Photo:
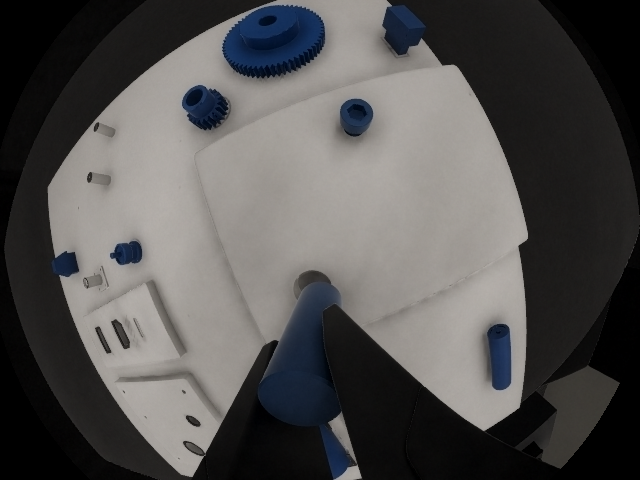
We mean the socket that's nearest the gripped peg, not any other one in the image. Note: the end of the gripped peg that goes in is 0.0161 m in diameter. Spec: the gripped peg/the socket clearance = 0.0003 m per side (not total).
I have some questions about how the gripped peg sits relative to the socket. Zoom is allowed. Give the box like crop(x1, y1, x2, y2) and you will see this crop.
crop(220, 250, 390, 420)
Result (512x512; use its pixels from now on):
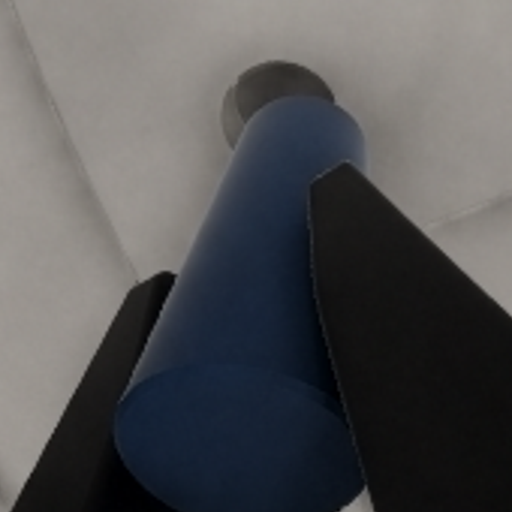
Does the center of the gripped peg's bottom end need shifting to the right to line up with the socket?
No
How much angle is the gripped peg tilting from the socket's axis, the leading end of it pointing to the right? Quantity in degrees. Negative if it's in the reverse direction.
1
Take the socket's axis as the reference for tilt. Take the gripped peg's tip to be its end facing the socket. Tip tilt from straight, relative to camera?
4° toward the camera.
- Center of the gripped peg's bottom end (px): (303, 154)
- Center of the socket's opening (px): (279, 119)
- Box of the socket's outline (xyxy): [221, 61, 338, 173]
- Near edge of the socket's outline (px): (292, 63)
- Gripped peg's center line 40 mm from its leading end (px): (257, 365)
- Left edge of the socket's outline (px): (222, 105)
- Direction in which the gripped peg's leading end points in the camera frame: [0.08, -0.13, 0.99]
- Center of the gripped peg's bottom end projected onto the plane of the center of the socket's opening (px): (307, 123)
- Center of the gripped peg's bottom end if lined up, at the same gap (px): (270, 149)
